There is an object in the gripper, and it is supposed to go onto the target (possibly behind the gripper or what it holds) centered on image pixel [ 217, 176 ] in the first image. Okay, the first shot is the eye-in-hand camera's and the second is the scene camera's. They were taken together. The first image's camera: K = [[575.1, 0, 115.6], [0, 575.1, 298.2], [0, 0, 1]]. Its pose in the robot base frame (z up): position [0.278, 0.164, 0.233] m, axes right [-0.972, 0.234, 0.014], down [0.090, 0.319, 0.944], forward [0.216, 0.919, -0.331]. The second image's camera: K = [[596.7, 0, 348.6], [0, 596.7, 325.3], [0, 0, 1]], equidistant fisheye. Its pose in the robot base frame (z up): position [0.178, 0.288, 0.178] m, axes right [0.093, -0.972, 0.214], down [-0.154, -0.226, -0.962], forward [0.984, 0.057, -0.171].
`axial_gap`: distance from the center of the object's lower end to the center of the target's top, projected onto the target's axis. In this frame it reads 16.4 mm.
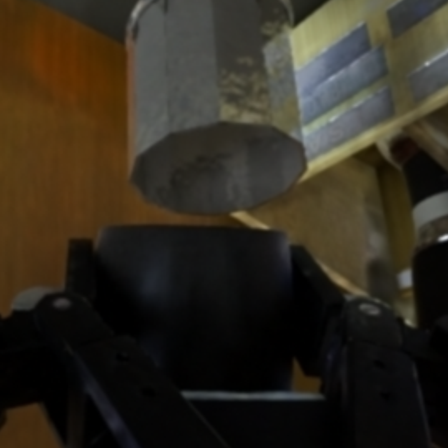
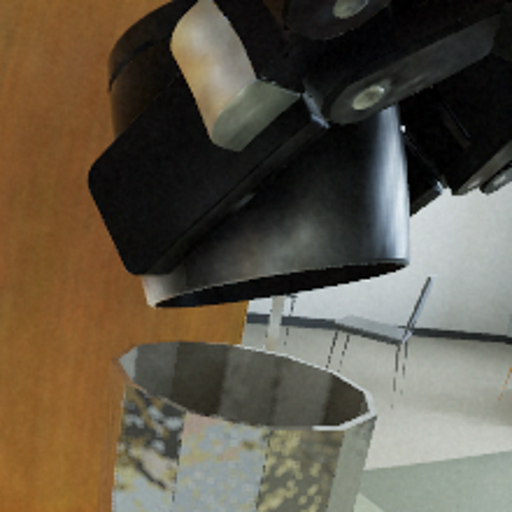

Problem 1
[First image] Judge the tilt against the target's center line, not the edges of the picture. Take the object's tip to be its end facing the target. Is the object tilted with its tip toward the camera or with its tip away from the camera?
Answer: It's tilted 23° with its tip toward the camera.
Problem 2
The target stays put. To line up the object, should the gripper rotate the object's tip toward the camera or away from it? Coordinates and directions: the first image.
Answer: Rotate the tip 23° away from the camera.
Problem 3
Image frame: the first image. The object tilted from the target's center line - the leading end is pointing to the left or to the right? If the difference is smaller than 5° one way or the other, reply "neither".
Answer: Right
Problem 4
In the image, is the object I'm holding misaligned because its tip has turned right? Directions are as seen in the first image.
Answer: Yes
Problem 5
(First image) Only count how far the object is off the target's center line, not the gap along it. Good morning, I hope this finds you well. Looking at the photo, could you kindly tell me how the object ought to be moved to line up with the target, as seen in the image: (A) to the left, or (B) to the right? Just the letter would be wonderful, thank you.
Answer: B
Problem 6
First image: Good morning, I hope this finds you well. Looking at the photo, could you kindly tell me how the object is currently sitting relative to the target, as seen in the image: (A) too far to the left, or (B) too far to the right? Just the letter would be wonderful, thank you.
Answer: A
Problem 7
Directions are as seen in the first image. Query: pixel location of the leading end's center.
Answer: [191, 229]
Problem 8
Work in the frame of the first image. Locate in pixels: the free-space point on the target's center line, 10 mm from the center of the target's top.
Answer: [219, 207]
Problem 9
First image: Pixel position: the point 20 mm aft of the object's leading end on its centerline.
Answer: [188, 301]
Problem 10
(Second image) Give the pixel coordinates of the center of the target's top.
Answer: [246, 376]
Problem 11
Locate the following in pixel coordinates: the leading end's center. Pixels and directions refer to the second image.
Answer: [280, 288]
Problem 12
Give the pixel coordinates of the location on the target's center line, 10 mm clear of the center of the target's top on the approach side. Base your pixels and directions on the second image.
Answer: [256, 325]
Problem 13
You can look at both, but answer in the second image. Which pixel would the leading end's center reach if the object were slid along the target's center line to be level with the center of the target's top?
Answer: [264, 369]
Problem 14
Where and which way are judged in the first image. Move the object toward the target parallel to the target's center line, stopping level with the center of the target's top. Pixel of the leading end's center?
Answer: [188, 177]
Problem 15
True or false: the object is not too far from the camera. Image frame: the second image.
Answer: False
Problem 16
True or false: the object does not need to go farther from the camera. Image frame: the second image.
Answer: True
